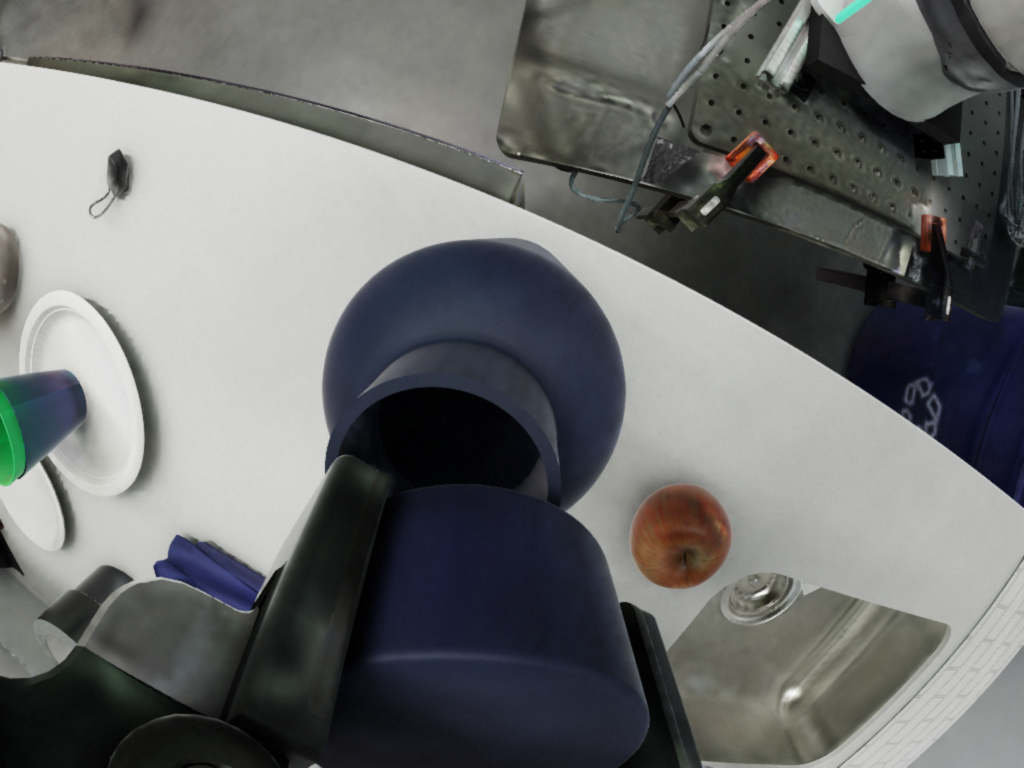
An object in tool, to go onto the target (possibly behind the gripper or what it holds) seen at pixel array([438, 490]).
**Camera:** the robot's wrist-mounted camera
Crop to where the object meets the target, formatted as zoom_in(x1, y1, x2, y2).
zoom_in(140, 158, 750, 768)
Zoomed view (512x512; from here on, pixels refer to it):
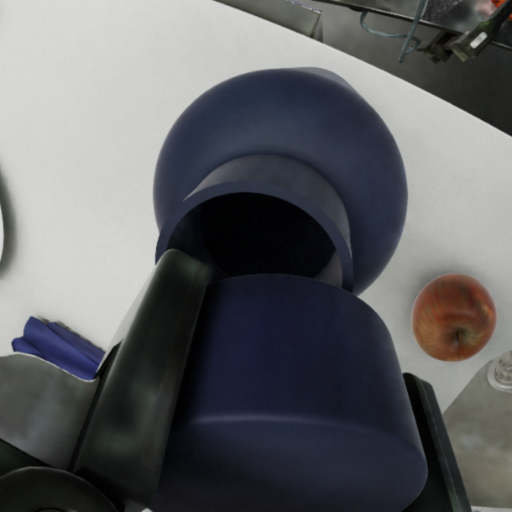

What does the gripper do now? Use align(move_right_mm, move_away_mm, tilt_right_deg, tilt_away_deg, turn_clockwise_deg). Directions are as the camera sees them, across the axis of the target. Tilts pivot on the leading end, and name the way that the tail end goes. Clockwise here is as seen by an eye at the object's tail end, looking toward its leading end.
align(-7.8, -12.0, -7, -5, 0)
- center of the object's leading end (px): [273, 367]
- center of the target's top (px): [250, 279]
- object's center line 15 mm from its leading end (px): [272, 436]
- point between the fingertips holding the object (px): [283, 350]
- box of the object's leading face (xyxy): [154, 270, 392, 431]
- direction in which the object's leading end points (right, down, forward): [-0.05, -0.40, 0.91]
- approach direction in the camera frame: [0.04, -0.29, 0.96]
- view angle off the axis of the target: 31°
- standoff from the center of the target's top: 7.9 mm
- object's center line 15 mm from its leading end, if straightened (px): [262, 429]
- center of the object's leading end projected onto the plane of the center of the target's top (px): [278, 340]
